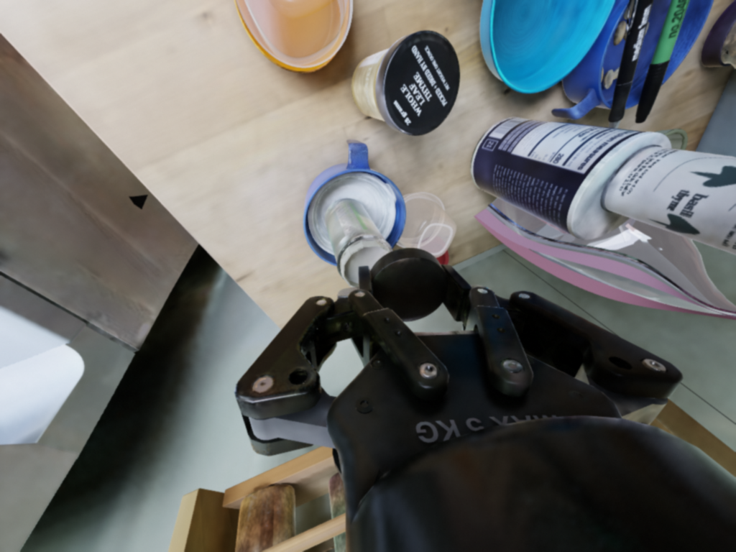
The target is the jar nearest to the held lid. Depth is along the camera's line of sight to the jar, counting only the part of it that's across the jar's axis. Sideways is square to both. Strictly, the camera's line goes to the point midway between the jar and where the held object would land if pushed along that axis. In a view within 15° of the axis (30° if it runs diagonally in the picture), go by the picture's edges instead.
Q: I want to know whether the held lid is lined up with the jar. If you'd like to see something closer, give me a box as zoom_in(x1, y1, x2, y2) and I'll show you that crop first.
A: zoom_in(290, 180, 450, 340)
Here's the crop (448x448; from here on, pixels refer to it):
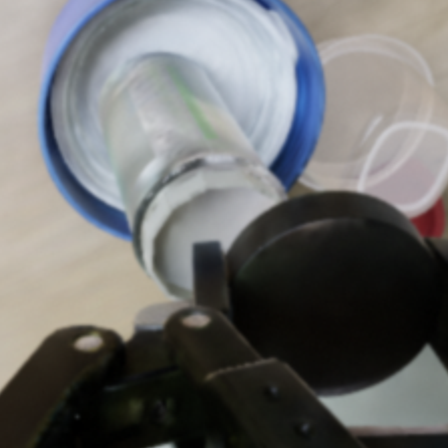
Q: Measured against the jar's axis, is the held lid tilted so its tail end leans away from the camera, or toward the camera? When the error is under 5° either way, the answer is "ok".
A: Toward
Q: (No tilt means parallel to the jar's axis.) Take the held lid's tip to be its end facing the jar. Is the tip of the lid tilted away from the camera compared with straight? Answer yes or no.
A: yes
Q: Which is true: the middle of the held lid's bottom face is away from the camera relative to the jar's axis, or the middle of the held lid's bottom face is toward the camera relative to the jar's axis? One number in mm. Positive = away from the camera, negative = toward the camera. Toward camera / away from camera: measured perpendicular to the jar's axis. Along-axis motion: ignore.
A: -6
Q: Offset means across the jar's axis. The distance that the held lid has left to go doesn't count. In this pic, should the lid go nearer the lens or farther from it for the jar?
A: Farther
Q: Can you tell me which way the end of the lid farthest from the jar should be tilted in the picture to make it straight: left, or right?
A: Right
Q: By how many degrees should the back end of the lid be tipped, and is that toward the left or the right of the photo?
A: 9°, toward the right.
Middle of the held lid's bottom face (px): (322,285)
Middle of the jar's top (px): (221,248)
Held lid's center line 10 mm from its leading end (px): (331,310)
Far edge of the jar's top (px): (250,297)
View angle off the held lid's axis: 37°
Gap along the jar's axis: 38 mm
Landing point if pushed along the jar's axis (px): (270,203)
